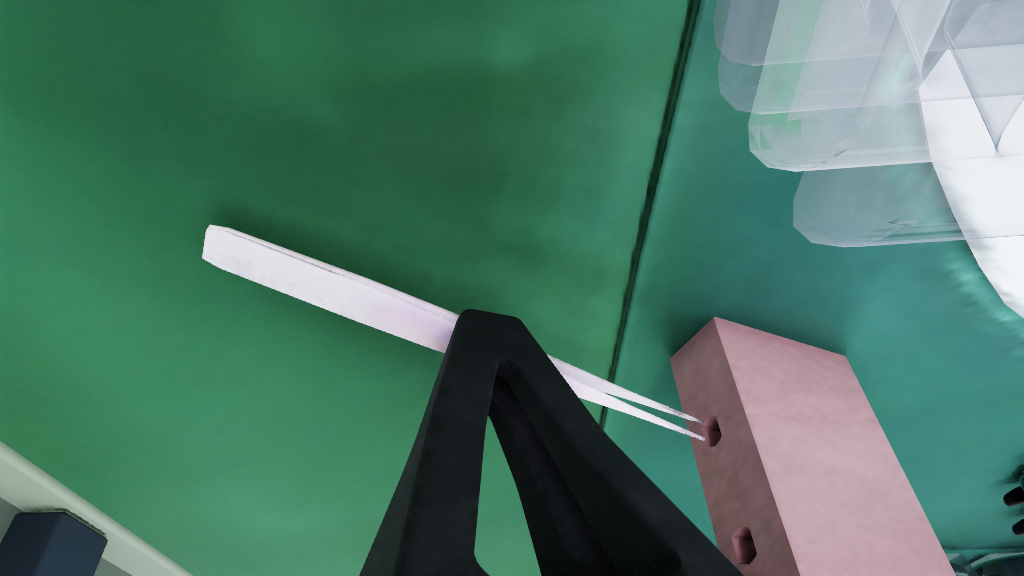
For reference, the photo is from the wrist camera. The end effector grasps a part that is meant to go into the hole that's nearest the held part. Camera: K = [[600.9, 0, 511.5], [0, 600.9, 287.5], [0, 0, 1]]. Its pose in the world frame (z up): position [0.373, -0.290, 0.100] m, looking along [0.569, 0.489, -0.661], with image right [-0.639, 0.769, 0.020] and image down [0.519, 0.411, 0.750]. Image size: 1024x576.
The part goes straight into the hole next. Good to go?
No. Swing the part's back end 7° toward the bottom of the picture and 4° to the near side, pivoting on its leading end. Then push it straight in.

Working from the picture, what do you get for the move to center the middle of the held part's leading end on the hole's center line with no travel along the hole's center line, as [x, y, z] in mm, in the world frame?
[-0.6, -0.2, 0.2]

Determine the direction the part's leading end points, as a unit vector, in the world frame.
[-0.25, 0.96, 0.14]
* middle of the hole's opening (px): (711, 431)
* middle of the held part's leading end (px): (702, 430)
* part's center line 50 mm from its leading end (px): (524, 362)
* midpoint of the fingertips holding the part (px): (484, 332)
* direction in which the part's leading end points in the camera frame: [0.90, 0.37, 0.24]
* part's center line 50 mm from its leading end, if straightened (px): (521, 389)
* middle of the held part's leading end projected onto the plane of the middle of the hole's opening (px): (709, 432)
